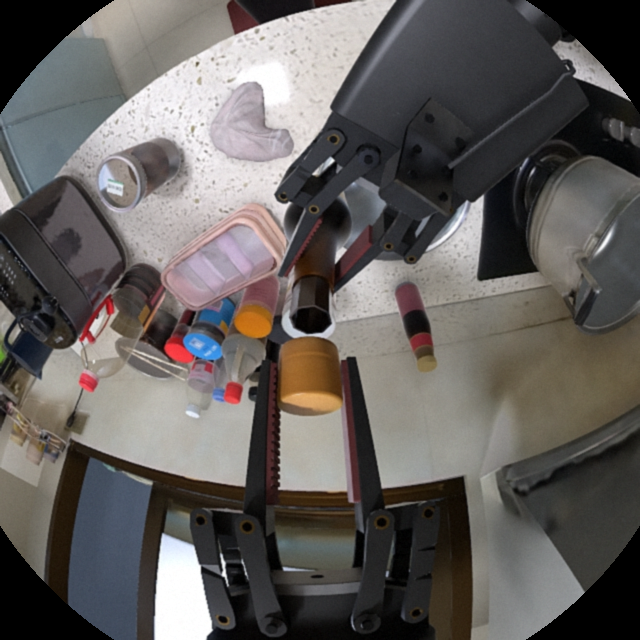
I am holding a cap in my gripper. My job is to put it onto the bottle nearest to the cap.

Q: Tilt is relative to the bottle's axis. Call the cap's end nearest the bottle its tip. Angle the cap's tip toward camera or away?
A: away

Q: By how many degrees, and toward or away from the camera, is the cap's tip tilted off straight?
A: 4 degrees, toward the camera.

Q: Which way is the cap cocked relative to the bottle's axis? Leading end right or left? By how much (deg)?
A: Left, 5°

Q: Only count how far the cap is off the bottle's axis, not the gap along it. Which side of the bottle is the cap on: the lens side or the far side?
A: the lens side

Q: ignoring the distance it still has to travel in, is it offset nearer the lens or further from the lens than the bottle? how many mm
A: nearer the lens, 4.9 mm

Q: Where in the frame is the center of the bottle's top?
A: (310, 320)

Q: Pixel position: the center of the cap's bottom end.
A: (308, 352)

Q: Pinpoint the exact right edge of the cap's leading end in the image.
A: (337, 352)

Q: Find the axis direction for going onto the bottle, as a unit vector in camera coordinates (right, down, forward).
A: [0.03, -0.73, 0.69]

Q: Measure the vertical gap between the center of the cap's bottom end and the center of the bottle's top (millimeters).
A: 29.3 mm

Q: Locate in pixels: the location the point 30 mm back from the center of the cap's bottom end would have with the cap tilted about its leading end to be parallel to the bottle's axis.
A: (305, 401)

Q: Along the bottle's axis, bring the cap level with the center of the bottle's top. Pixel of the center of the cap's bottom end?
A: (311, 315)
